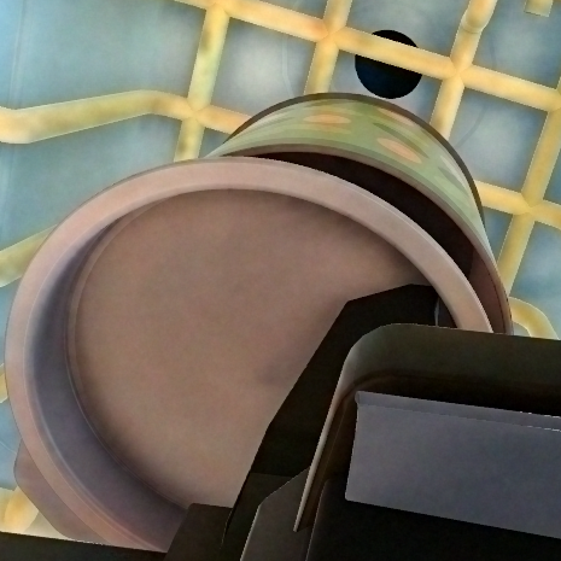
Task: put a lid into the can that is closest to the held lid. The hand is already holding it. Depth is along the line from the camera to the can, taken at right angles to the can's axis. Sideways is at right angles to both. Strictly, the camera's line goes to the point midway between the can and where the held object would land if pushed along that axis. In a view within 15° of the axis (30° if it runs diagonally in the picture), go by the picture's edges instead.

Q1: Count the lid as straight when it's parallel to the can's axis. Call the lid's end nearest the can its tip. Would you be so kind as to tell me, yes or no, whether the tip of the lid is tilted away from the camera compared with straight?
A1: No
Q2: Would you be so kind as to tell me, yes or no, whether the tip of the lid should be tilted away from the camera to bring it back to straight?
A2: Yes
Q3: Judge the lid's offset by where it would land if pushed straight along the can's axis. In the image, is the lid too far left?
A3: Yes
